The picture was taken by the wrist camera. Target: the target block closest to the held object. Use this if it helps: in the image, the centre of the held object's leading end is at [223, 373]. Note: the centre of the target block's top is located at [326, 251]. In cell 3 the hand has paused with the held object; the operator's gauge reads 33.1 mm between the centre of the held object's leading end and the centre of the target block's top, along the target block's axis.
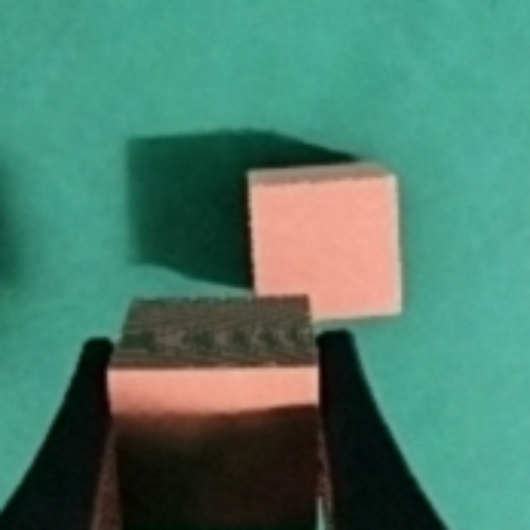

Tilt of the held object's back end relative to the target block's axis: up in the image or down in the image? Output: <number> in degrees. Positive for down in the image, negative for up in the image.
+7

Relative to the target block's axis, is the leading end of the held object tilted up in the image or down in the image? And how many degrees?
up, 7 deg

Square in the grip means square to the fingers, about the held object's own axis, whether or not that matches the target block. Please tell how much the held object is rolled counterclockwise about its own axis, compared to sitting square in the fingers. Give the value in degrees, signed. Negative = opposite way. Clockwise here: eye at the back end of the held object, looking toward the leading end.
-1

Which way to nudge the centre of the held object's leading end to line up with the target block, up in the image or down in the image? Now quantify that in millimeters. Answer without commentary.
up, 16 mm

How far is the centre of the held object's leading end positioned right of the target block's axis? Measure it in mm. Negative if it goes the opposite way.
-21
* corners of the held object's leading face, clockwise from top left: [131, 297], [309, 293], [310, 442], [142, 445]
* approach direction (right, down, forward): [0.04, -0.03, 1.00]
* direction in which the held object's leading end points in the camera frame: [0.06, -0.16, 0.99]
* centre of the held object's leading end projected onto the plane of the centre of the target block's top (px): [226, 323]
